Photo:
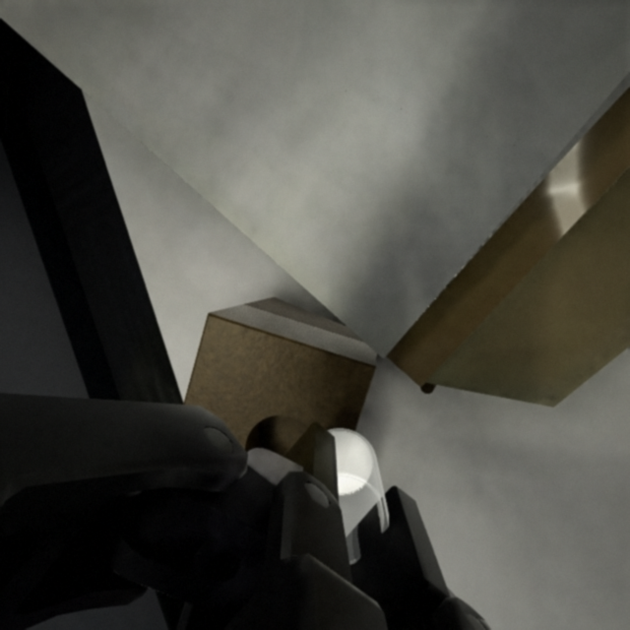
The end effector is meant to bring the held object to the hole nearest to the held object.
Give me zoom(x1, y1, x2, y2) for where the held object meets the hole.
zoom(210, 310, 530, 630)
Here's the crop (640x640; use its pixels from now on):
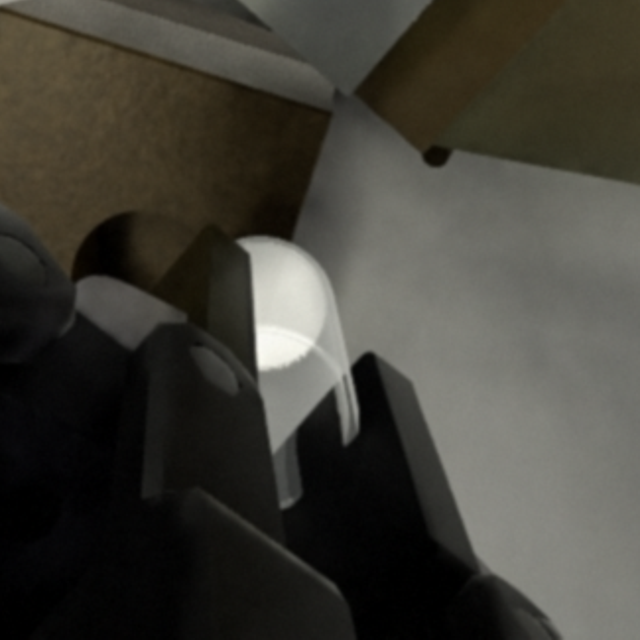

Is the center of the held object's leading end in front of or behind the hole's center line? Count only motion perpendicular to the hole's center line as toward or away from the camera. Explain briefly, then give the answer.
Leading end at [261, 304], hole at [146, 285]
Gap along the axis ≈ 10.2 mm
Pushed straight in, it lands at [264, 278]
Its miss has a component of 44.0 px toward the viewer
Scale that way ≈ 5.84 px/mm
Offset = 44.0 / 5.84 = 7.5 mm
So: in front

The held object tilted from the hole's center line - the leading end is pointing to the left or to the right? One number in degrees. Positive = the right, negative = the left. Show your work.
Leading end at [261, 304]
20 mm back along its center line: [260, 371]
If it were straight, that would be at [252, 369]
The difference has a component of 8.3 px to the right
At about 7.84 px/mm, that's 8.3 / 7.84 = 1.1 mm
Its back end leans asin(1.1 / 20) = 3° that way, so its leading end points to the left
So: -3

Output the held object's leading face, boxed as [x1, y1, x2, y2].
[189, 234, 333, 373]

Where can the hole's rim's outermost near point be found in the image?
[167, 213]

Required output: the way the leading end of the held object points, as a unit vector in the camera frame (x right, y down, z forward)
[0.06, -0.10, 0.99]
